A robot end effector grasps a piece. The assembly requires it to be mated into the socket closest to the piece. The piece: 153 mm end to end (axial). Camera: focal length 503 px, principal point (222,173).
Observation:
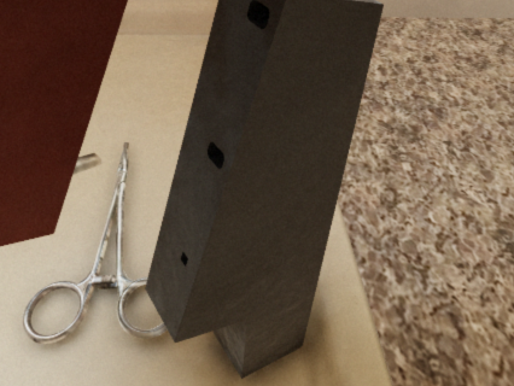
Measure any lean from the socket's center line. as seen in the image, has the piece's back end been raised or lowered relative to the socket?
it's been lowered.
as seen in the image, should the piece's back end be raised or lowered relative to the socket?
it should be raised.
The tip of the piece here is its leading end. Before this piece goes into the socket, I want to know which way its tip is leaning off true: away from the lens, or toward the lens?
Away from the lens
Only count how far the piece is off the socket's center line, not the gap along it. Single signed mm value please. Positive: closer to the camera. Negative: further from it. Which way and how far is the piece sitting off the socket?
1
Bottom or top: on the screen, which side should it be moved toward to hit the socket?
bottom
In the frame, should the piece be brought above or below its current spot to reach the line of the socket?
Below
